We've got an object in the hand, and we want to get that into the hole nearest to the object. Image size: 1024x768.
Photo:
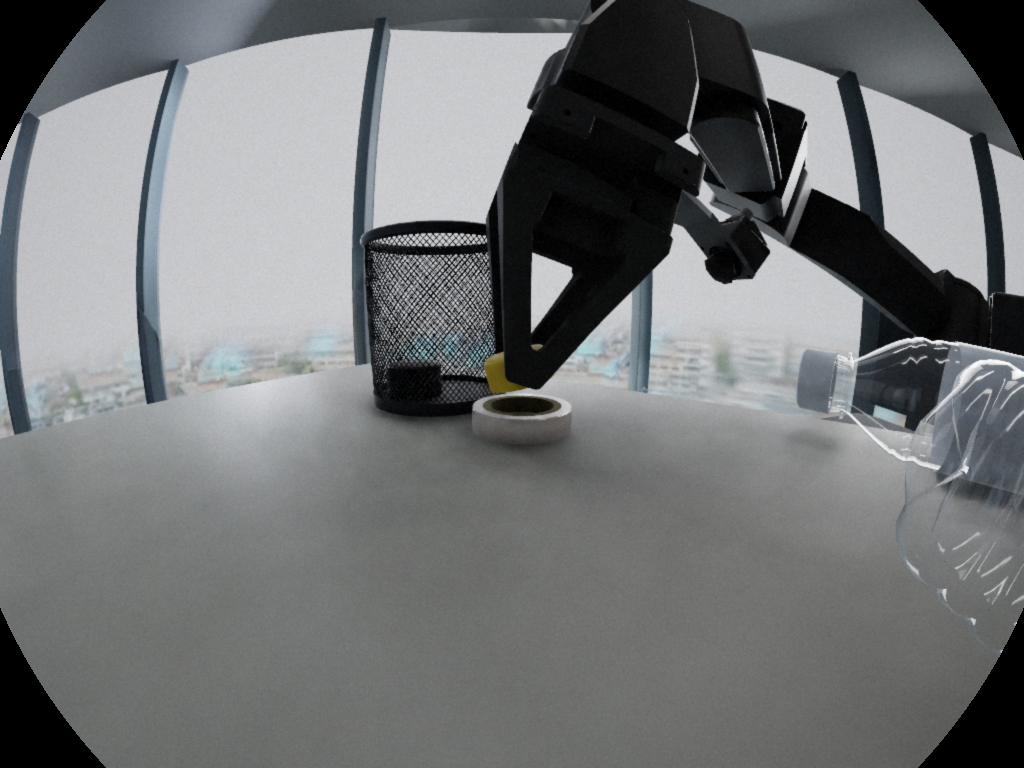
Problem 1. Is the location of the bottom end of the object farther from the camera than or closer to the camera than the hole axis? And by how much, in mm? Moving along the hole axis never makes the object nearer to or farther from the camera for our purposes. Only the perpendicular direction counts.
Closer, 11.8 mm
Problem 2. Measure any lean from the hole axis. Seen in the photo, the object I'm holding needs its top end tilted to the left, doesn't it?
No
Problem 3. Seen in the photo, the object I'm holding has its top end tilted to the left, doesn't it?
Yes
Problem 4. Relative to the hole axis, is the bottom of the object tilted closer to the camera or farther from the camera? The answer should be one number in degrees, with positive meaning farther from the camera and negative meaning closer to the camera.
+2
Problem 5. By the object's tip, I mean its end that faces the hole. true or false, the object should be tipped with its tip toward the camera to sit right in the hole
true
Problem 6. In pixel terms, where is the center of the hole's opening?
[522, 404]
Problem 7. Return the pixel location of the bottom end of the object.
[522, 381]
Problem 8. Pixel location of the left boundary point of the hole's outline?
[490, 404]
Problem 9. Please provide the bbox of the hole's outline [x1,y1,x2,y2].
[490, 397, 554, 413]
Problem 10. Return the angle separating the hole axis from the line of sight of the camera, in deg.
75 degrees
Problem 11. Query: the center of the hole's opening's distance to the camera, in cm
18.2 cm
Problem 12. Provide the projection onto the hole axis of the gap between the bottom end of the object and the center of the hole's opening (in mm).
13.8 mm
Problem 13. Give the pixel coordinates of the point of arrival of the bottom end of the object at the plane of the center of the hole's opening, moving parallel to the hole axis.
[521, 411]
